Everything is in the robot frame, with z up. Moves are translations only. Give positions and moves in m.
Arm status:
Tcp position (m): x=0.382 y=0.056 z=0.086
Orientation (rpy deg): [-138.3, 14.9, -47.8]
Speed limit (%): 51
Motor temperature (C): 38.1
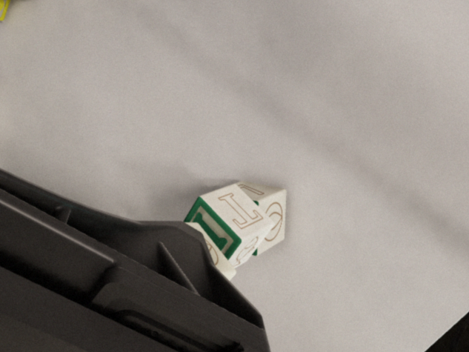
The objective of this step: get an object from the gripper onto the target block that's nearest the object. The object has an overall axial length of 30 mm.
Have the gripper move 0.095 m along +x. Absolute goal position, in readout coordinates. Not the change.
x=0.477 y=0.056 z=0.086

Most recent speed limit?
51%
